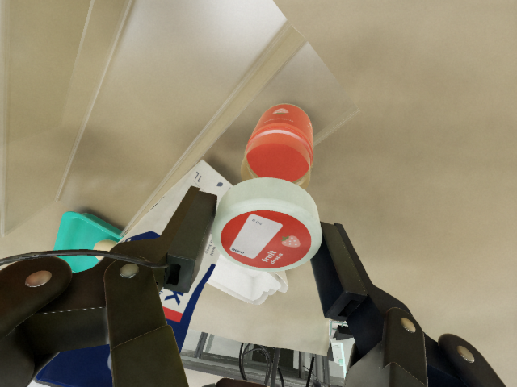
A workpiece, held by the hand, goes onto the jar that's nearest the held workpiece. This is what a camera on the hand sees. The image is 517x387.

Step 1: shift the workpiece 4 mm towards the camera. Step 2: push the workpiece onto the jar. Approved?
Not yet. Swing the workpiece's rear end 6° left, pivoting on its leading end. Then make that move, and slide it straight on.
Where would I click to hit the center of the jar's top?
(274, 175)
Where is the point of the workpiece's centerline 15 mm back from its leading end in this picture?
(265, 238)
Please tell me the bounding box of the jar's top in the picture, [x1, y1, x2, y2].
[240, 143, 310, 202]
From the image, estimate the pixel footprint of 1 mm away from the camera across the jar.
1.2
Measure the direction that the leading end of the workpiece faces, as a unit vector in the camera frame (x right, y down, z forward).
[0.06, -0.63, 0.78]
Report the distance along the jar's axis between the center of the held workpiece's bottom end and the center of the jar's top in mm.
36 mm
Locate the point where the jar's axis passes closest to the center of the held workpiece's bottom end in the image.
(267, 211)
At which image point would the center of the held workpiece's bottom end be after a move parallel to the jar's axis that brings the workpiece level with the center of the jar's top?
(274, 181)
